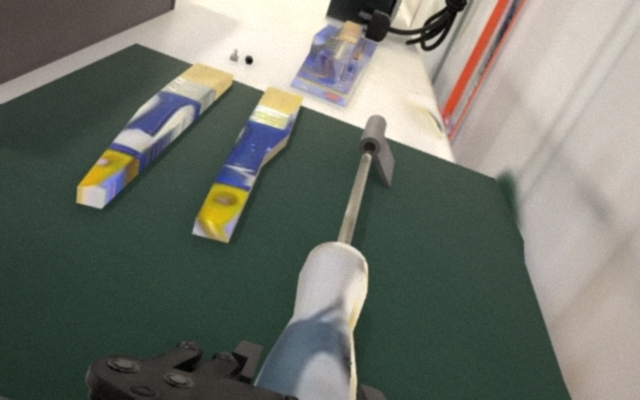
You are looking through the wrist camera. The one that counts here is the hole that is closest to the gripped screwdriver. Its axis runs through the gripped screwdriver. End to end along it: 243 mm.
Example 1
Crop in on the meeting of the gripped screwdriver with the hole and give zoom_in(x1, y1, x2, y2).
zoom_in(340, 90, 440, 190)
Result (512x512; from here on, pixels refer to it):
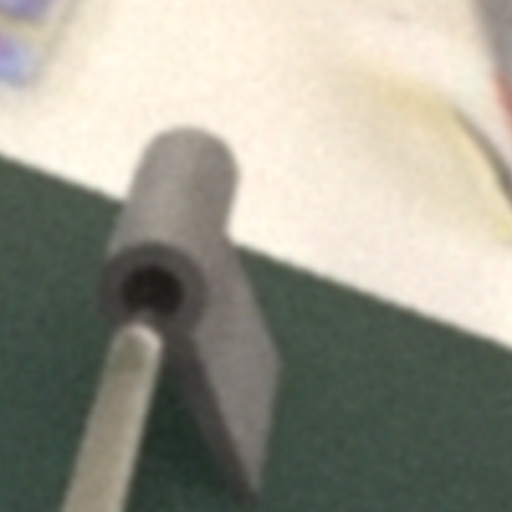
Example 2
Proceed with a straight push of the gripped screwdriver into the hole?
Not yet. Move the gripped screwdriver 2 mm closer to the camera. Then push it straight in.
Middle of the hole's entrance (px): (152, 293)
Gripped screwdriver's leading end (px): (145, 314)
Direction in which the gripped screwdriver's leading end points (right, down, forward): [0.19, -0.50, 0.85]
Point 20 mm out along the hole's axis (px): (133, 358)
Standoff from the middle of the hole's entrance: 3 mm
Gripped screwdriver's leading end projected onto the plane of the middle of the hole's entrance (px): (148, 305)
